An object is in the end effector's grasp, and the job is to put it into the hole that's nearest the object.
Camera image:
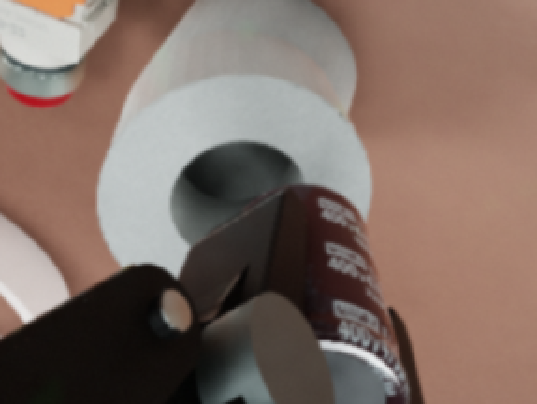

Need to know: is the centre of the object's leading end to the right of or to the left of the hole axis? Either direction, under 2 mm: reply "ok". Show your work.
Leading end at (298, 242), hole at (240, 203)
Gap along the axis ≈ 16.9 mm
Pushed straight in, it lands at (290, 204)
Its miss has a component of 48.7 px to the right
Scale that way ≈ 4.03 px/mm
Offset = 48.7 / 4.03 = 12.1 mm
Answer: right
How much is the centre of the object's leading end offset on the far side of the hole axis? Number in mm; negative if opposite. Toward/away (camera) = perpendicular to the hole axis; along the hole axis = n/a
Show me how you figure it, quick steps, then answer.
Leading end at (298, 242), hole at (240, 203)
Gap along the axis ≈ 16.9 mm
Pushed straight in, it lands at (290, 204)
Its miss has a component of 10.4 px further from the camera
Scale that way ≈ 3.46 px/mm
Offset = 10.4 / 3.46 = 3.0 mm
Answer: +3.0
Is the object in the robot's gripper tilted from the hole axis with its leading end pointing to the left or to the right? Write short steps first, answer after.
Leading end at (298, 242)
10 mm back along its center line: (301, 269)
If it were straight, that would be at (304, 269)
The difference has a component of 3.8 px to the left
At about 4.71 px/mm, that's 3.8 / 4.71 = 0.8 mm
Its tail end leans asin(0.8 / 10) = 5° that way, so its leading end points to the right
Answer: right
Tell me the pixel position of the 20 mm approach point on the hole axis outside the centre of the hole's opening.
(244, 249)
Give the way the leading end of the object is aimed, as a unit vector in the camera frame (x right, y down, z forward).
[-0.12, -0.35, 0.93]
